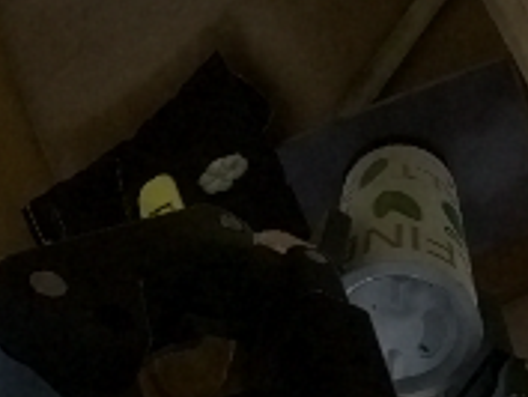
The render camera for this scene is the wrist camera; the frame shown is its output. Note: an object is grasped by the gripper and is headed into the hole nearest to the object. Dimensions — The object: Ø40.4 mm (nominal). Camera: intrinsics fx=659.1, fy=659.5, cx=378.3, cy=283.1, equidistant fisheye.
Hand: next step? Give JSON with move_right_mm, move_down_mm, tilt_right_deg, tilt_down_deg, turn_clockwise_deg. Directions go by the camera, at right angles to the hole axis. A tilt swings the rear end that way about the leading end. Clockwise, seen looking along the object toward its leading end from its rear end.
{"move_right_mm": 0.4, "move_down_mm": 2.9, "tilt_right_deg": 3, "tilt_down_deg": -8, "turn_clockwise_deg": 0}
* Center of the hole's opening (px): [398, 192]
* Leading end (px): [399, 196]
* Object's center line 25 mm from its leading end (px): [399, 224]
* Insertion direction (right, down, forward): [-0.01, -0.35, 0.94]
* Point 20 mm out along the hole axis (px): [400, 204]
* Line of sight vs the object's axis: 21°
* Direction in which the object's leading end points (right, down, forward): [0.03, -0.48, 0.88]
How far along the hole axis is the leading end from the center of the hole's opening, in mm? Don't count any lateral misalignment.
Can't tell exactly when looking along the axis: roughly 13 to 40 mm. A side view would help.
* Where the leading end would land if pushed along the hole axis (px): [397, 185]
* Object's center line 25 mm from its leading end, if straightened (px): [403, 214]
